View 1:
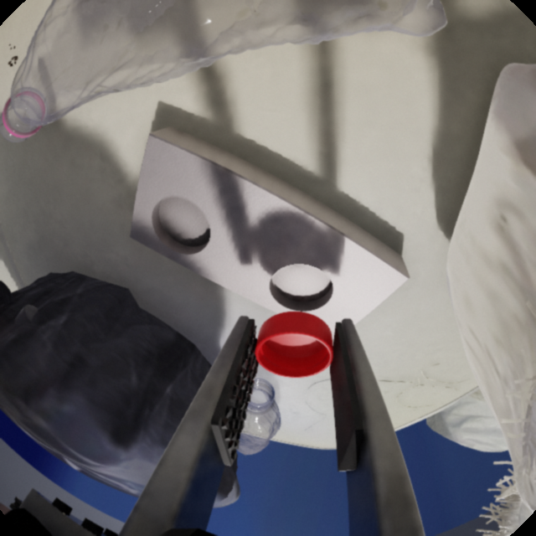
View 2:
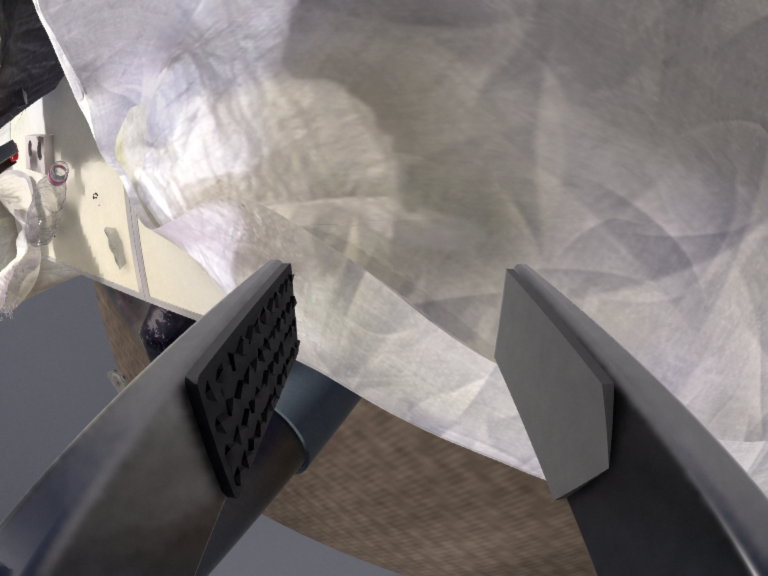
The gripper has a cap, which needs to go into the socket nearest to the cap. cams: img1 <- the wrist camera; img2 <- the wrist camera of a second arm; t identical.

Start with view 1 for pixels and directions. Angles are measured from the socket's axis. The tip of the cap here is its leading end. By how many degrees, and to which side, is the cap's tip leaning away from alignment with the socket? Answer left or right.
3 degrees, left
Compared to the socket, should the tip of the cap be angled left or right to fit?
Right.
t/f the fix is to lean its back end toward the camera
false
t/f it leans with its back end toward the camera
true
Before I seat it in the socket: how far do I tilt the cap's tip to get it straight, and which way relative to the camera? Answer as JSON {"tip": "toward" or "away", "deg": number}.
{"tip": "toward", "deg": 5}
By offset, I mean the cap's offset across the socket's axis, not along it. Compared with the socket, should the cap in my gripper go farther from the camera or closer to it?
It should go closer to the camera.
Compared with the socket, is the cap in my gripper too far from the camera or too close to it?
It's too far from the camera.
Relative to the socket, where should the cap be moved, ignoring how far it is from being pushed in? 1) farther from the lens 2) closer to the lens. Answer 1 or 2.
2
